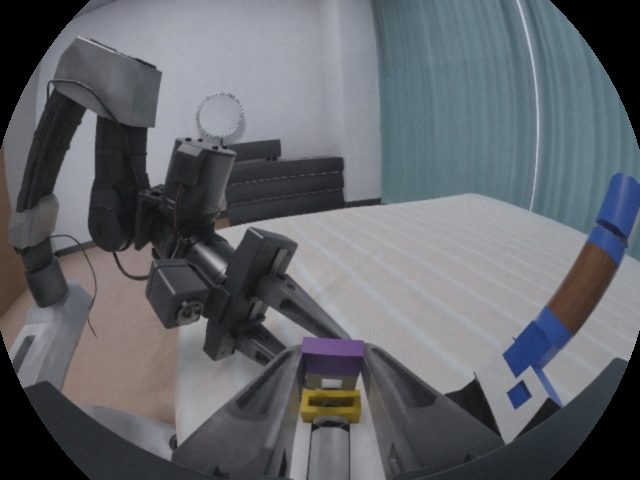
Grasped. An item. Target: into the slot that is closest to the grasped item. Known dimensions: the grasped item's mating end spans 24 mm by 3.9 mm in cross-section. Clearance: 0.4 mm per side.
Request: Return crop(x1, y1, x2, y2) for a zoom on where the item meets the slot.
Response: crop(250, 310, 380, 440)
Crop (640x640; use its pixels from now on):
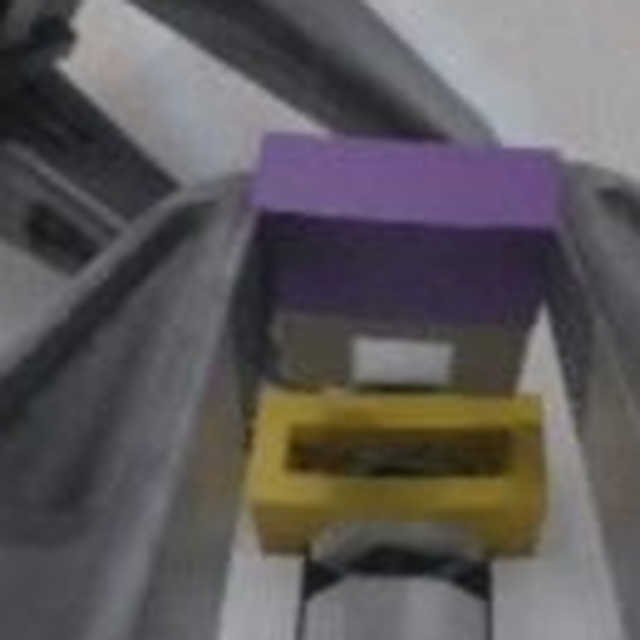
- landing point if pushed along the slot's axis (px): (401, 419)
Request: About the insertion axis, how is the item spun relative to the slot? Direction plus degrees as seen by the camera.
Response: CW 4°
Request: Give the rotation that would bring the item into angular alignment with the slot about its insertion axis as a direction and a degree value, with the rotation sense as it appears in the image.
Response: anticlockwise 4 deg
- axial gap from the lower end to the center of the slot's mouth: 7.9 mm
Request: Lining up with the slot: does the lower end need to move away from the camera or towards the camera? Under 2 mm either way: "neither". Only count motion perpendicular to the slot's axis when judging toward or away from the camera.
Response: towards
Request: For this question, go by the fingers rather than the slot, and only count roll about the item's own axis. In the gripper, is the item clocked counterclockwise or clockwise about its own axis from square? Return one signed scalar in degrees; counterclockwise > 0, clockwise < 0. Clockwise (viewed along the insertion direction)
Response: -6
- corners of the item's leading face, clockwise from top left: (298, 367), (507, 382), (506, 404), (294, 388)
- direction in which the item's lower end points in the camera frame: [0.03, 0.87, 0.50]
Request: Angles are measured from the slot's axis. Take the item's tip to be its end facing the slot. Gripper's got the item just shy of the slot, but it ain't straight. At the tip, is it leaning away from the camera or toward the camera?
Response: Away
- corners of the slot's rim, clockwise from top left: (288, 424), (512, 427), (514, 475), (283, 472)
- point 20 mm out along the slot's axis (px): (399, 365)
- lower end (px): (401, 387)
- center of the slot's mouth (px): (399, 452)
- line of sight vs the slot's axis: 26°
